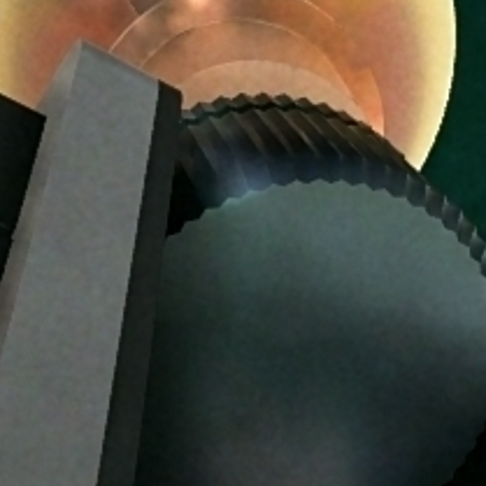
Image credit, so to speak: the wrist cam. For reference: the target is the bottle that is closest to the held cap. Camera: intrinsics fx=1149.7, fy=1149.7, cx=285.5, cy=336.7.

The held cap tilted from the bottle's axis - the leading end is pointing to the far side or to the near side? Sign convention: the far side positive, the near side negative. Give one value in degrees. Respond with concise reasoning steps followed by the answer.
If it were straight, the held cap would be seen about 26° from end-on
It's seen about 24° from end-on
Its back end leans 26 - 24 = 2° to the near side, so its leading end points to the far side
So: +2
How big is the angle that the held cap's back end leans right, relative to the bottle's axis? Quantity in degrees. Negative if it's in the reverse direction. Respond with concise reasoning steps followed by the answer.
Leading end at (253, 287)
10 mm back along its center line: (281, 339)
If it were straight, that would be at (268, 350)
The difference has a component of 15.4 px right
At about 14.49 px/mm, that's 15.4 / 14.49 = 1.1 mm
Its back end leans asin(1.1 / 10) = 6° that way, so its leading end points left
So: +6
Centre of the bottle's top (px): (253, 197)
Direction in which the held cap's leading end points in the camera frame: [-0.22, -0.40, 0.89]
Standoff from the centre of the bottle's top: 17.8 mm
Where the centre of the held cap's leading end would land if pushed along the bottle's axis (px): (234, 201)
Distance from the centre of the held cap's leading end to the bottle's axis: 1.8 mm
